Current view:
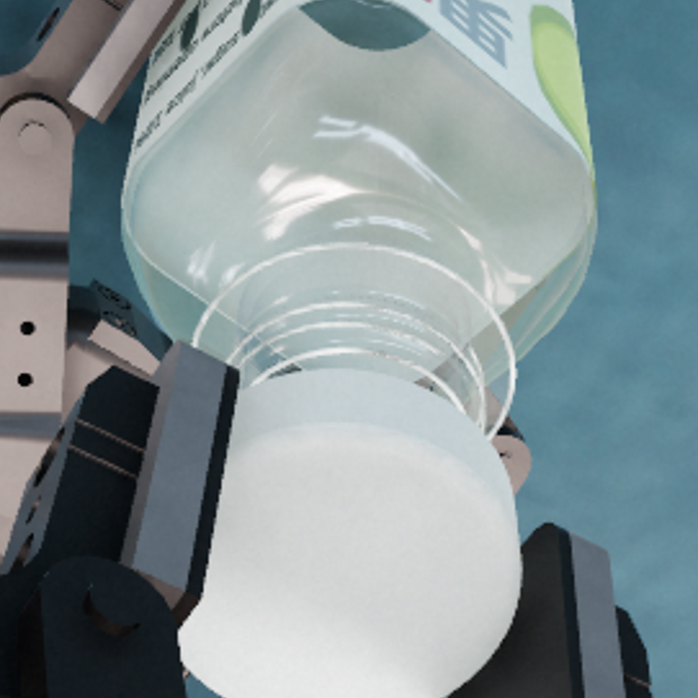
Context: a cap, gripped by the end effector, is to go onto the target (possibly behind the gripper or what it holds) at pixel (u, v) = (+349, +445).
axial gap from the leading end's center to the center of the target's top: 35.9 mm
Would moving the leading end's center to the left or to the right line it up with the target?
right
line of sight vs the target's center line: 41 degrees
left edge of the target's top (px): [223, 439]
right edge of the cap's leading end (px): [514, 529]
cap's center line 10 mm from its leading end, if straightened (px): [331, 591]
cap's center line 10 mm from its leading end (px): [336, 579]
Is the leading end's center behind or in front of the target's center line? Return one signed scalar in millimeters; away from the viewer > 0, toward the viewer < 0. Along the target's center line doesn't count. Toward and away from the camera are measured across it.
-20.1
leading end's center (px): [335, 524]
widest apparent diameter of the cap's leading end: 361 px
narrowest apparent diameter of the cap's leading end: 297 px
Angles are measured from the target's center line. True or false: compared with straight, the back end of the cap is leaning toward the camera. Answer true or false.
true
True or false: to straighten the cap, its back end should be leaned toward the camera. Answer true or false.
false
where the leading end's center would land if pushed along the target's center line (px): [345, 322]
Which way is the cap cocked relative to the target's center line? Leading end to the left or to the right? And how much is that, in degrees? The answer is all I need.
2 degrees left
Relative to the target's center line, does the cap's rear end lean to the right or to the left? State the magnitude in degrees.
2 degrees right
